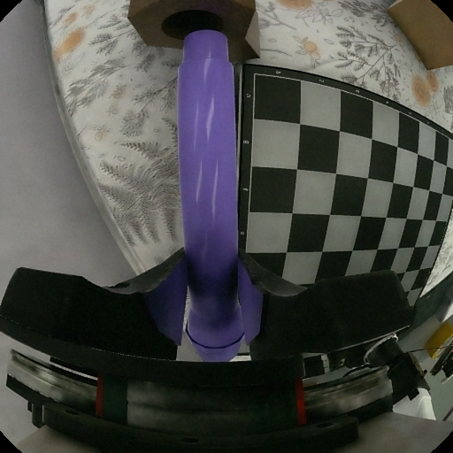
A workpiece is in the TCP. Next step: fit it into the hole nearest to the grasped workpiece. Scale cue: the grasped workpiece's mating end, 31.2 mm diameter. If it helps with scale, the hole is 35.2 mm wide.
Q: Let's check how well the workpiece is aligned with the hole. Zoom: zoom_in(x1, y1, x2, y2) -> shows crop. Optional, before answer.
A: zoom_in(90, 0, 350, 260)
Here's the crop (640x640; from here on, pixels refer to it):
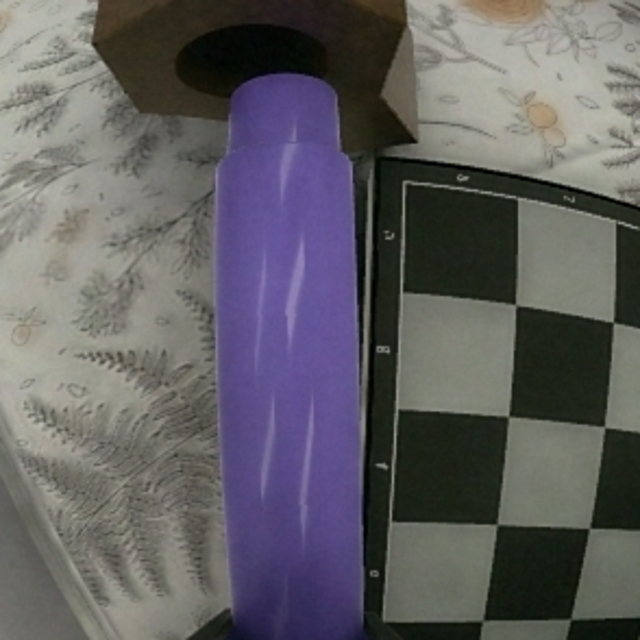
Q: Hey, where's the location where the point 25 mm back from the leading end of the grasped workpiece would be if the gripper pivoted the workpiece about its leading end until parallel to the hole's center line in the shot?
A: (283, 184)
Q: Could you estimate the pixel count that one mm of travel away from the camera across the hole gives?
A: 2.1
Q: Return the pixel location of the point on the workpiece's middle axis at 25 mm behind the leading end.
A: (284, 184)
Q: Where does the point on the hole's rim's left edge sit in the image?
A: (174, 71)
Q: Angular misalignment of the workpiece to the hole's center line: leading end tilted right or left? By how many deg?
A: 0°
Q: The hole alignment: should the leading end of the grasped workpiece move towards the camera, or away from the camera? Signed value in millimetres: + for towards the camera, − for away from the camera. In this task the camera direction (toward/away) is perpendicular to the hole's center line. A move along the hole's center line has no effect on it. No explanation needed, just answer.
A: +6.3
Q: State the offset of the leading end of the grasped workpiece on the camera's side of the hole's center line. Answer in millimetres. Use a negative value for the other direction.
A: -6.3
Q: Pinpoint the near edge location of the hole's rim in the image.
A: (250, 24)
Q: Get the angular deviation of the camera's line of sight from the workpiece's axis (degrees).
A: 59
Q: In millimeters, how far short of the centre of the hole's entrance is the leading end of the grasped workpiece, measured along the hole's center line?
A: 5.9 mm
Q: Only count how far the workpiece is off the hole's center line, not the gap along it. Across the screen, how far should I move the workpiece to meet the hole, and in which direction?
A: 7.4 mm to the left
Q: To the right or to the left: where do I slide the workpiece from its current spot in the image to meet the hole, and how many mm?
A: To the left, 7.4 mm
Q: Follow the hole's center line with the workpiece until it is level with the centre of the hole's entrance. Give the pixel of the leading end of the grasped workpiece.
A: (284, 77)
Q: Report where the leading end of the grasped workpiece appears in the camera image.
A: (283, 96)
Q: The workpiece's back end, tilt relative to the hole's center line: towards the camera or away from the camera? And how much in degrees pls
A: 1° towards
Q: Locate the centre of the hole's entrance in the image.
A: (252, 65)
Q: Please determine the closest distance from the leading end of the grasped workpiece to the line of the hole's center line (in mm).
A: 9.7
